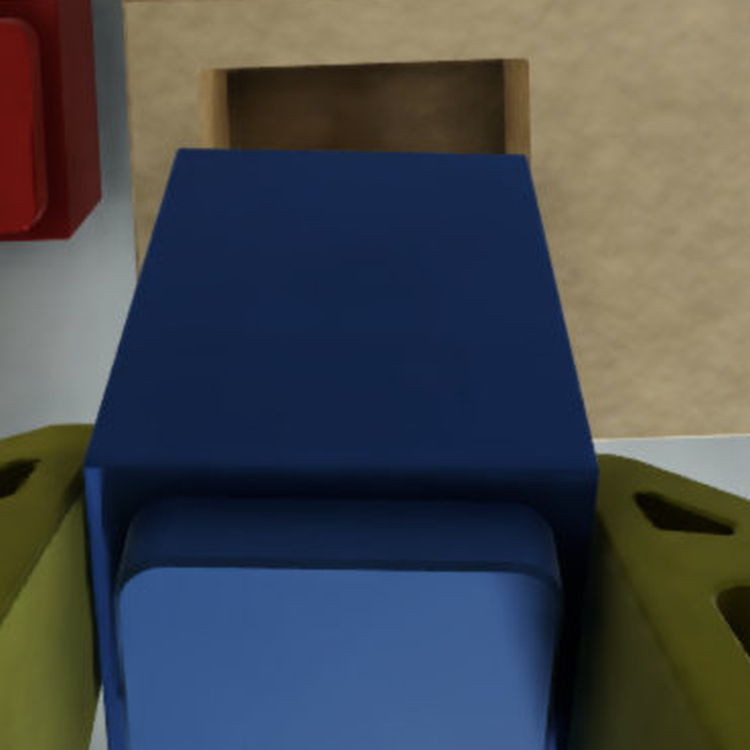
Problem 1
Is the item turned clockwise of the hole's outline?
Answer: Yes.
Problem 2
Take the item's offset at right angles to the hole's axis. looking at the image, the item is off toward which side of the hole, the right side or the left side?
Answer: the left side
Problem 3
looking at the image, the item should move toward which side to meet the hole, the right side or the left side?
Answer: the right side
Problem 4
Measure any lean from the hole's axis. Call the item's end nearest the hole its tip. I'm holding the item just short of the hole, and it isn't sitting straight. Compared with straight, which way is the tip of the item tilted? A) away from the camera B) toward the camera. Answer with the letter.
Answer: B
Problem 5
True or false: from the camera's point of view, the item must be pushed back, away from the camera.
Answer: False
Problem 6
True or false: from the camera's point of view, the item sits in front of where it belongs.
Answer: False
